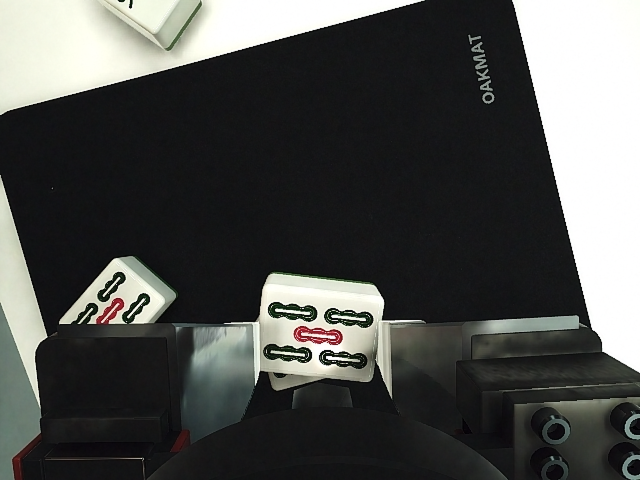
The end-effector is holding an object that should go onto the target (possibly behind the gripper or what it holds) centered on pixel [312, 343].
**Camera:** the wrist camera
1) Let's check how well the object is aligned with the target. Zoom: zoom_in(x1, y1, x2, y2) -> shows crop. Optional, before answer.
zoom_in(150, 140, 440, 430)
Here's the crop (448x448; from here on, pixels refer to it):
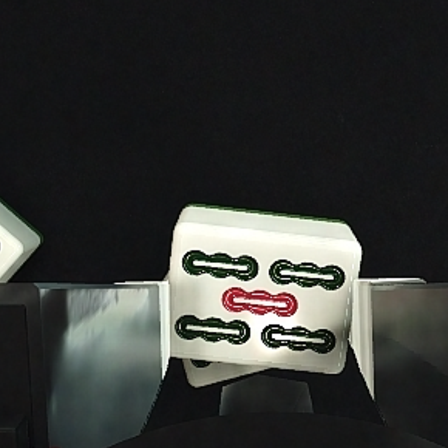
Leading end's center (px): (259, 271)
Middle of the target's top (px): (250, 314)
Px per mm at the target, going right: 3.6
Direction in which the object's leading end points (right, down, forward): [-0.02, -0.15, 0.99]
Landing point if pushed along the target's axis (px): (259, 264)
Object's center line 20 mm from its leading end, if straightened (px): (259, 289)

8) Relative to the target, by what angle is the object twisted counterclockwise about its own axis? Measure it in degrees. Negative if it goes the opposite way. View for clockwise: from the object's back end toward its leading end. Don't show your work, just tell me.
-20

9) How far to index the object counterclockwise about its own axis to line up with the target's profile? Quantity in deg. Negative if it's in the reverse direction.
20

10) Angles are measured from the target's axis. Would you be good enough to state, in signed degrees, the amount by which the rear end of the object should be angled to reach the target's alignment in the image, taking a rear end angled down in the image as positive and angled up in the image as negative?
-7°

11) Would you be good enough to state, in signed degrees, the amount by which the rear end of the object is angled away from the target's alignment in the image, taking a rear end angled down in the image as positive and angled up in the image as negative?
+7°

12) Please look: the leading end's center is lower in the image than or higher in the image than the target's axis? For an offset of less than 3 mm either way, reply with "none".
Higher

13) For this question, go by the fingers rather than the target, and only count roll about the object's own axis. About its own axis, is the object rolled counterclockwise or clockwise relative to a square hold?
Clockwise
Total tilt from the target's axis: 7 deg
